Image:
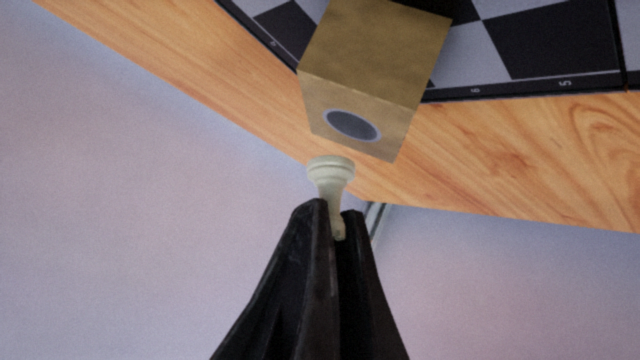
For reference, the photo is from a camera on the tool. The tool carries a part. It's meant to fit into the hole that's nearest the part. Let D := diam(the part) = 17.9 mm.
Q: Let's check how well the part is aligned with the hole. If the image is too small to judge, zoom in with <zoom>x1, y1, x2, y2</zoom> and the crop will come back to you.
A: <zoom>270, 60, 440, 230</zoom>
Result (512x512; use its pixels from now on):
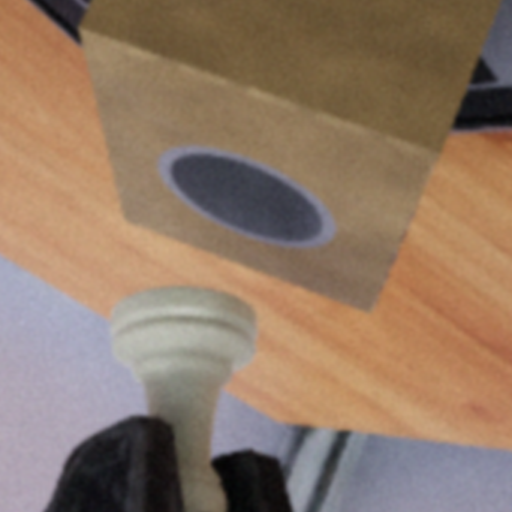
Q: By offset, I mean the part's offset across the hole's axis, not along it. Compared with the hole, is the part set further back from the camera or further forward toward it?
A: Further forward
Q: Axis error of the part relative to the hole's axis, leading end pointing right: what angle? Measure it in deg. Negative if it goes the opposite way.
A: -20
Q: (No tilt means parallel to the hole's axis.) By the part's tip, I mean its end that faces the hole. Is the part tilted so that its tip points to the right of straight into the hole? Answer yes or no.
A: no
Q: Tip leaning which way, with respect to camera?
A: Away from the camera.
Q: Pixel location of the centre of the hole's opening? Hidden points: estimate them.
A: (245, 199)
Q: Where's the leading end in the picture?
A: (184, 314)
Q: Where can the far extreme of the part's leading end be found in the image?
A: (177, 340)
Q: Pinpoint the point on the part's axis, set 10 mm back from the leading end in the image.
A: (182, 392)
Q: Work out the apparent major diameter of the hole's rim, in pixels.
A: 163
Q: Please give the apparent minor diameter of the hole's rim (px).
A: 63
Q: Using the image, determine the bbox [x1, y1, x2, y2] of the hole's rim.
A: [170, 154, 322, 240]
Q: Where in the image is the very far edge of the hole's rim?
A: (233, 226)
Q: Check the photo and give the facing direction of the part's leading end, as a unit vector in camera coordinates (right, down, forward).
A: [0.04, -0.94, 0.34]
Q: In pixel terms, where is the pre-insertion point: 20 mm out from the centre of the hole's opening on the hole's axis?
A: (186, 335)
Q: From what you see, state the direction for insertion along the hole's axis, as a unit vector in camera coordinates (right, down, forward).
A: [0.40, -0.89, 0.21]
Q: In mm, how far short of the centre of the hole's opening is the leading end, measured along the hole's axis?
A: 19.2 mm
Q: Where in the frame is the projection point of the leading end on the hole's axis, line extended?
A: (188, 329)
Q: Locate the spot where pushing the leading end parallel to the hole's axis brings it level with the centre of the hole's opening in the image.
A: (243, 180)
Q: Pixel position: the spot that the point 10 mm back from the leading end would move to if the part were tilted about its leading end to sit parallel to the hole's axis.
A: (152, 388)
